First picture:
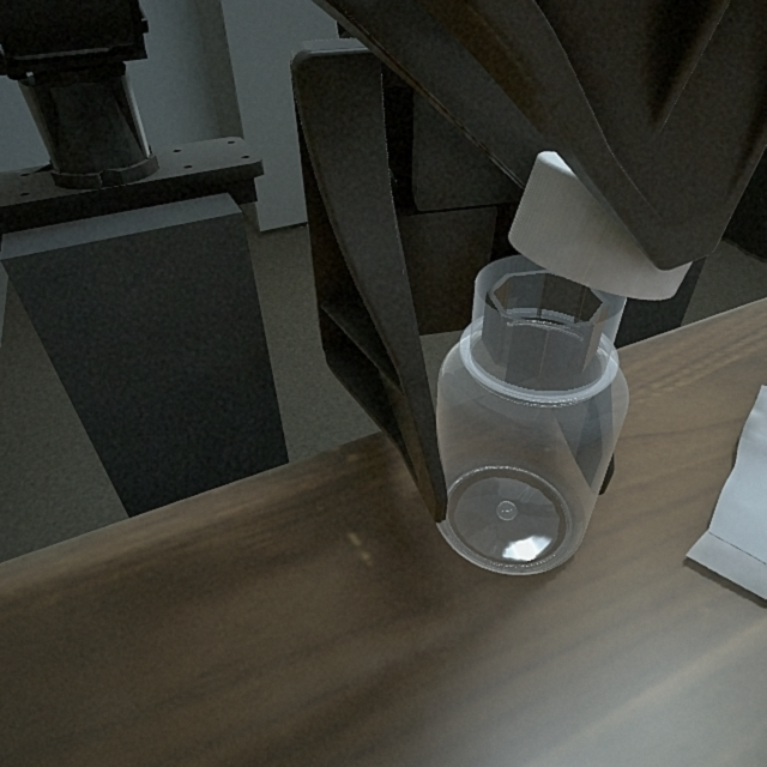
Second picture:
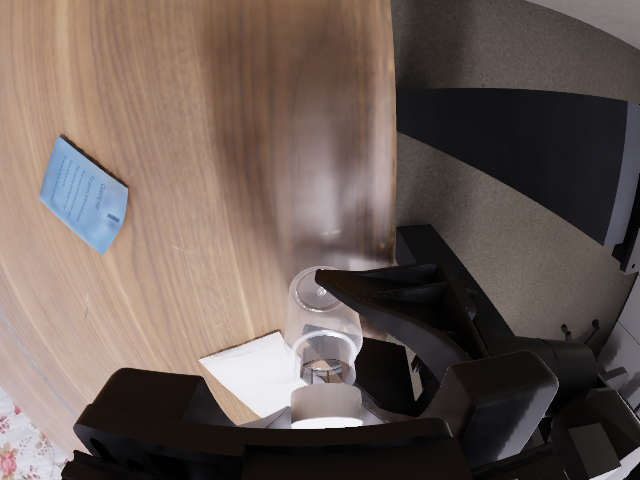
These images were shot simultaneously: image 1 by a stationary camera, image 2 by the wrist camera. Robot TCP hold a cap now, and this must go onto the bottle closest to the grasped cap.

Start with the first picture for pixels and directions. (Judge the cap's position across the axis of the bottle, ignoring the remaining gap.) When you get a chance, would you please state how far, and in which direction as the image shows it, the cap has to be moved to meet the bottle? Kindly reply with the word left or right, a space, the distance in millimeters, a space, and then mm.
left 7.2 mm

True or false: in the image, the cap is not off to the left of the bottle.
True

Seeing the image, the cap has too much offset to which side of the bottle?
The right

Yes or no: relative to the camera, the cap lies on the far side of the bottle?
Yes

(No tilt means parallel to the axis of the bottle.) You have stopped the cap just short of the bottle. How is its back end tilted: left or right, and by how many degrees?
Right, 11°

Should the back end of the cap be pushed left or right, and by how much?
Left, 11°

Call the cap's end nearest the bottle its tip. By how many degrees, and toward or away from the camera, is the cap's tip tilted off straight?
11 degrees, toward the camera.

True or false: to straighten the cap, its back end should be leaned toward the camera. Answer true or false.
true
